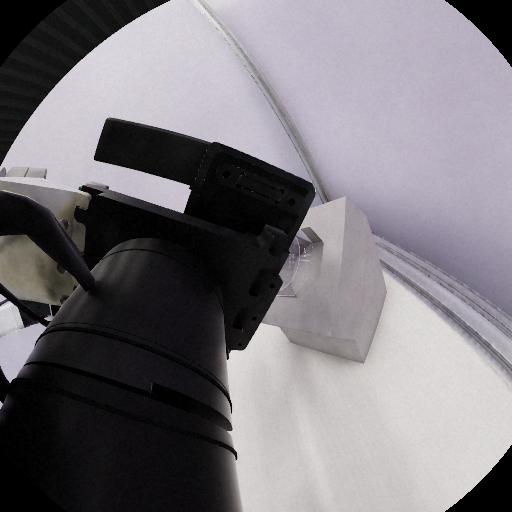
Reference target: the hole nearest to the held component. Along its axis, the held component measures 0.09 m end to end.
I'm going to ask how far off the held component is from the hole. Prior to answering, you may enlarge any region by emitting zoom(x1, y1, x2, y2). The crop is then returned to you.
zoom(230, 190, 380, 340)
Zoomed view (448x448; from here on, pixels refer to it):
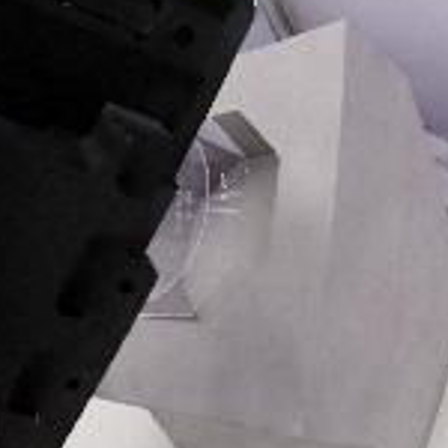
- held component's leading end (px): (172, 214)
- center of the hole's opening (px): (190, 214)
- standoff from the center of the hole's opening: 14.5 mm
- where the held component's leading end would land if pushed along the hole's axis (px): (204, 229)
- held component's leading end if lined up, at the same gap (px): (158, 200)
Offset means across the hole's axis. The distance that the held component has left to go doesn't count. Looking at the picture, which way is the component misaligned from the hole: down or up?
Down
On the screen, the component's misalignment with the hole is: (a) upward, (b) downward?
(b) downward
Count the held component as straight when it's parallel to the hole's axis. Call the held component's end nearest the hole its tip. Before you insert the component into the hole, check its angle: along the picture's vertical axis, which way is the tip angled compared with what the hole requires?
Up
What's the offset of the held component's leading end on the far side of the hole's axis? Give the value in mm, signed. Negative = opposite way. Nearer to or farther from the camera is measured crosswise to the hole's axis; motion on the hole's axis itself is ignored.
-9.4
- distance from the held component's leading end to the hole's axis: 9.6 mm
